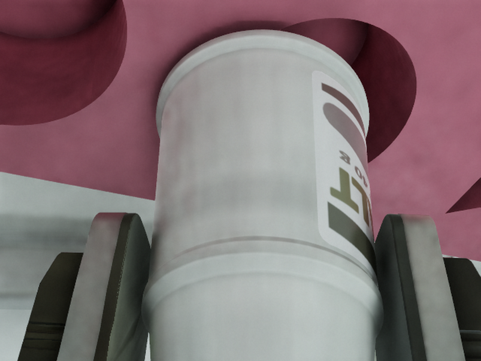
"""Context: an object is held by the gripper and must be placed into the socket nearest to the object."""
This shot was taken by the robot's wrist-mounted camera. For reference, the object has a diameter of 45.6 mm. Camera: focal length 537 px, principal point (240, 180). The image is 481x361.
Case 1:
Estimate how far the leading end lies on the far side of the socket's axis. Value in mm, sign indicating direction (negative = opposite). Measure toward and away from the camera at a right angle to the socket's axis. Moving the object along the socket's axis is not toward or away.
-6.8

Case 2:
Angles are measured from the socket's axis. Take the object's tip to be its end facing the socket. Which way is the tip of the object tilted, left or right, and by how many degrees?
Right, 10 degrees
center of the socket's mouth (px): (314, 113)
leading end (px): (261, 121)
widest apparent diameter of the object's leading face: 210 px
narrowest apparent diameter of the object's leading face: 163 px
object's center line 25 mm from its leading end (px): (259, 208)
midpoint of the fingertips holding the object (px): (261, 237)
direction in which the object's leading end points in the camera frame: [0.04, -0.72, 0.69]
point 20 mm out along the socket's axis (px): (336, 173)
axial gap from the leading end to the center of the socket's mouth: 4.8 mm
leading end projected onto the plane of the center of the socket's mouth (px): (258, 107)
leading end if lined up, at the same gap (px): (318, 126)
